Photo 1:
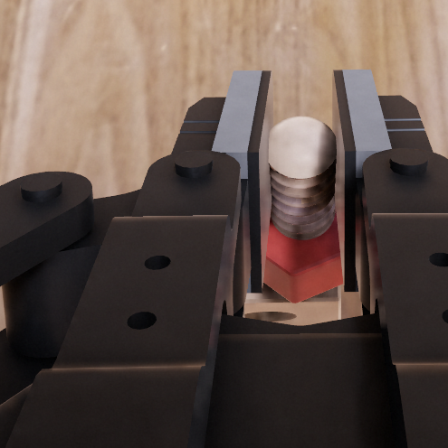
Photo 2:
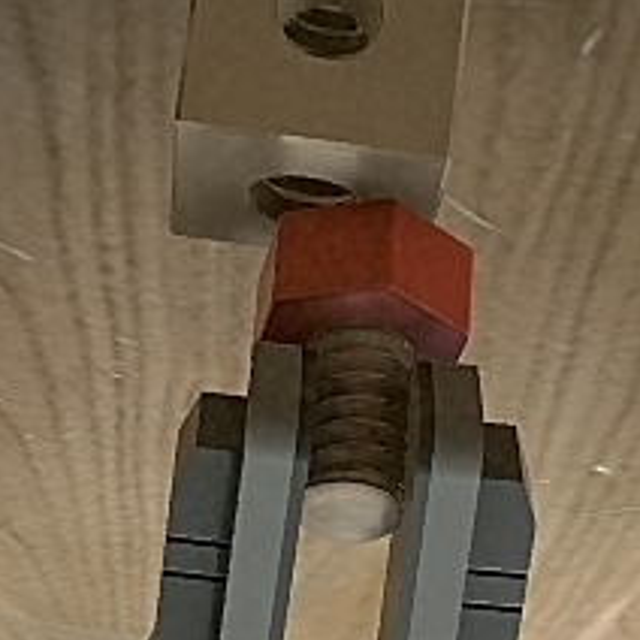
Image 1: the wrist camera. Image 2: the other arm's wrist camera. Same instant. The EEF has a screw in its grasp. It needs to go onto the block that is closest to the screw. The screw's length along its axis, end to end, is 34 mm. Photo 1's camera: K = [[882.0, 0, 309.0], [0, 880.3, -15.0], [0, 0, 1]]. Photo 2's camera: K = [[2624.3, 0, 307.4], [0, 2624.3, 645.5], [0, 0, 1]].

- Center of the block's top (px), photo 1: [264, 224]
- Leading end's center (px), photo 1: [302, 241]
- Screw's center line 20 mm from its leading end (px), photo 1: [301, 187]
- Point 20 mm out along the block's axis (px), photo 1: [256, 194]
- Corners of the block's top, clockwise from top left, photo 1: [192, 154], [337, 150], [342, 301], [184, 304]
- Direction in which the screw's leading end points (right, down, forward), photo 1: [0.00, 0.69, 0.72]
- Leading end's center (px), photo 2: [365, 262]
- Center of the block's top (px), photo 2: [303, 201]
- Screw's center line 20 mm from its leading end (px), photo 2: [354, 411]
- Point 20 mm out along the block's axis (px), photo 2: [283, 370]
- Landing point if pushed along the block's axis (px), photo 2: [369, 227]
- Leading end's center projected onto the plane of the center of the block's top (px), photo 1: [303, 247]

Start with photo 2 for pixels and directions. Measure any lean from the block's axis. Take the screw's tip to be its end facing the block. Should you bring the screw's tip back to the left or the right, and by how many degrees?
The right, 1.8°

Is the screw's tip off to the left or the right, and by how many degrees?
The left, 1.8°

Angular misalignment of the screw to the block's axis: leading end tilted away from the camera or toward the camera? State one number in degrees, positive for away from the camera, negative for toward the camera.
13.6

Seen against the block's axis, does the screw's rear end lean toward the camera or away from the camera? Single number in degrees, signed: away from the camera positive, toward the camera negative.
-13.6

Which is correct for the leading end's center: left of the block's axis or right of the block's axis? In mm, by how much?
Right, 8 mm

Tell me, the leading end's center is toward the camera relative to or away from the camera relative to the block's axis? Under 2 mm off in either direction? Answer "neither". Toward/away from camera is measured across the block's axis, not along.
Away

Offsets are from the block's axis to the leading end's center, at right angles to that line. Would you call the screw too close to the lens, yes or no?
No
